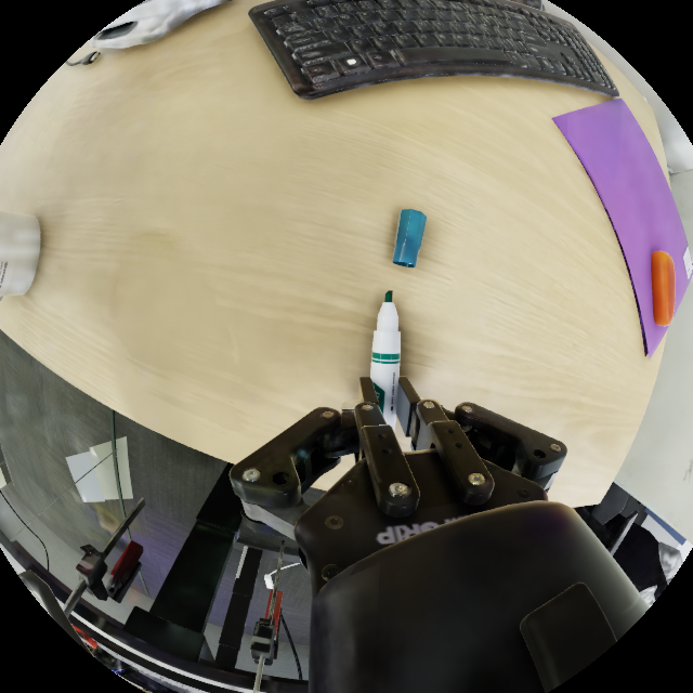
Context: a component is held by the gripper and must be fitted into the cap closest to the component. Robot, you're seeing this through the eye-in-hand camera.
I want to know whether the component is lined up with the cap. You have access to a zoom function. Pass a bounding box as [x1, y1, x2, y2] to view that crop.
[340, 220, 450, 330]
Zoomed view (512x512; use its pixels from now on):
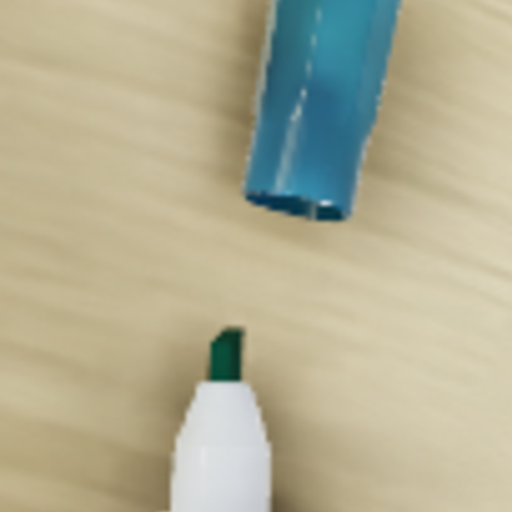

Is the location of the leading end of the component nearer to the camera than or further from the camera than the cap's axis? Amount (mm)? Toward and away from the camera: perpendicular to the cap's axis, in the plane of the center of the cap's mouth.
Unclear from this view: somewhere between 8.0 mm nearer and 7.0 mm further. A closer look or another angle would help.

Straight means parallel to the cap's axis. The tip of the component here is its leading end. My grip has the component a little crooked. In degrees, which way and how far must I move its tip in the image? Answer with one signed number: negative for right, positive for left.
-10°

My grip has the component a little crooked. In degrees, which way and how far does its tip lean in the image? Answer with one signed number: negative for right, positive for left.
10°

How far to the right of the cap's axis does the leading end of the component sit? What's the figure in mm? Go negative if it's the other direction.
-5.4

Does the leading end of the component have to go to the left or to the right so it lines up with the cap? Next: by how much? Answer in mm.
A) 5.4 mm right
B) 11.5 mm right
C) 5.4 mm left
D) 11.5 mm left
A
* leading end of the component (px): [229, 326]
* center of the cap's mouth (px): [296, 206]
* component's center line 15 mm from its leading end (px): [225, 442]
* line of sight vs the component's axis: 85°
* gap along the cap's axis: 17.0 mm
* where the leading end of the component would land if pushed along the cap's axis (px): [255, 199]
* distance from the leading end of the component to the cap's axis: 5.5 mm
